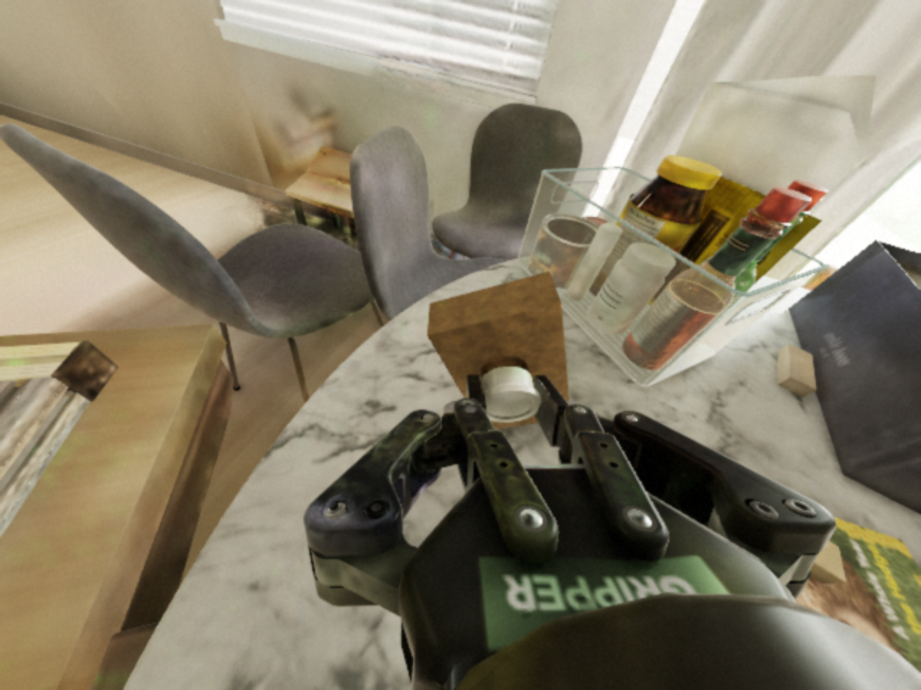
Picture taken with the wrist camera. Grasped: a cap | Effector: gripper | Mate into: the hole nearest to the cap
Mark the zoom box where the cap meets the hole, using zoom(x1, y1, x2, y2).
zoom(430, 290, 580, 440)
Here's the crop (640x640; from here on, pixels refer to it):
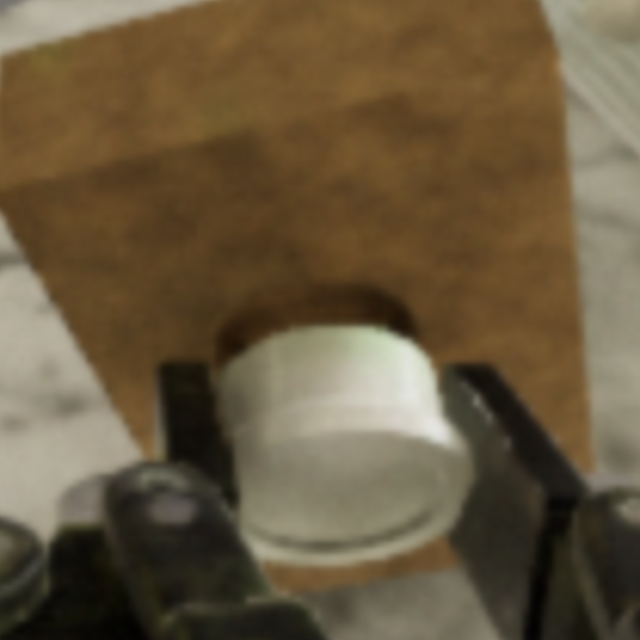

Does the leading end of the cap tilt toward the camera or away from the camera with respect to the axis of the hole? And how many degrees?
Toward, 1°

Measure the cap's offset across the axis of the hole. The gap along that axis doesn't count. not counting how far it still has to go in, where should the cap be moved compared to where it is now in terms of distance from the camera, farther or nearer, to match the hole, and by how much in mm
farther, 14 mm

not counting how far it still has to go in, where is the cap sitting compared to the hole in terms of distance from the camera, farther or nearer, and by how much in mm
nearer, 14 mm
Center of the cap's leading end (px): (323, 389)
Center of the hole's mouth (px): (316, 347)
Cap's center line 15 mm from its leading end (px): (337, 490)
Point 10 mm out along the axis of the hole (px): (324, 403)
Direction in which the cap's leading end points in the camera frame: [-0.02, -0.76, 0.65]
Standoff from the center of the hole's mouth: 17 mm
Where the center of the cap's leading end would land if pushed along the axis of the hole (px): (308, 288)
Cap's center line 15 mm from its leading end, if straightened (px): (337, 489)
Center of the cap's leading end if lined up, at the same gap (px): (330, 445)
